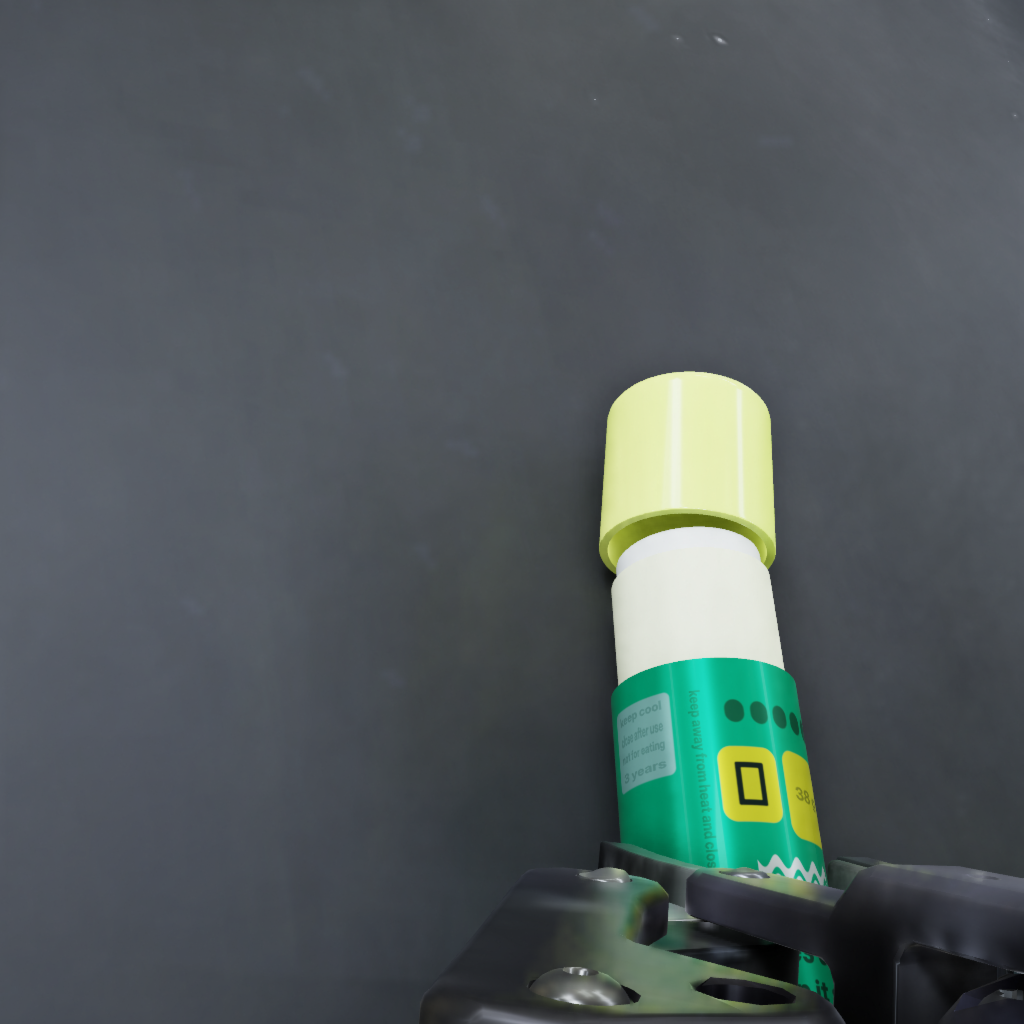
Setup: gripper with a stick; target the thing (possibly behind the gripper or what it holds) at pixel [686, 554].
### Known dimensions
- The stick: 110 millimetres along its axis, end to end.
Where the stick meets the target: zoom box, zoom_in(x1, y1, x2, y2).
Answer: zoom_in(410, 350, 980, 920)
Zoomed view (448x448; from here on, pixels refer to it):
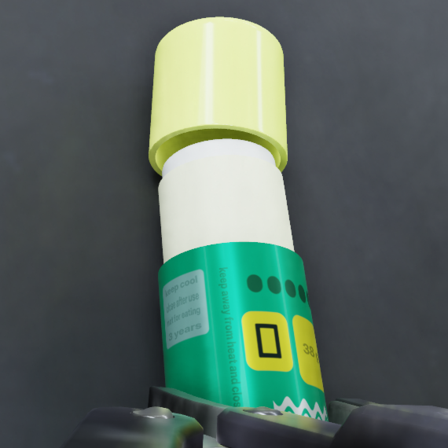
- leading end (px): (217, 166)
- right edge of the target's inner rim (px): (280, 161)
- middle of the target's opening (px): (217, 160)
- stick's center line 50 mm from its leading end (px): (243, 392)
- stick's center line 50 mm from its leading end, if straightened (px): (215, 393)
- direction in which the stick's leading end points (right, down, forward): [-0.02, -0.85, 0.53]
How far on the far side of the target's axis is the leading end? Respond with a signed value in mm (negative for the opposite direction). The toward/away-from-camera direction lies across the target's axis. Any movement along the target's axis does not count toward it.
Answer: -0.9
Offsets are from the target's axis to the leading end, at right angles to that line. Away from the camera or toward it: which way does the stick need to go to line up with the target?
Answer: away
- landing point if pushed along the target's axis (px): (217, 158)
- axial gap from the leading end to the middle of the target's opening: 2.0 mm
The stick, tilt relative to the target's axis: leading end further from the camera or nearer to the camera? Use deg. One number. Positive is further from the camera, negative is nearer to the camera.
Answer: 0.4
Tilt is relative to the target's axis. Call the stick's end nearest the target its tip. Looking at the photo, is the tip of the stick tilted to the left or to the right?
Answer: To the left.
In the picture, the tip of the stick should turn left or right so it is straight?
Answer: right
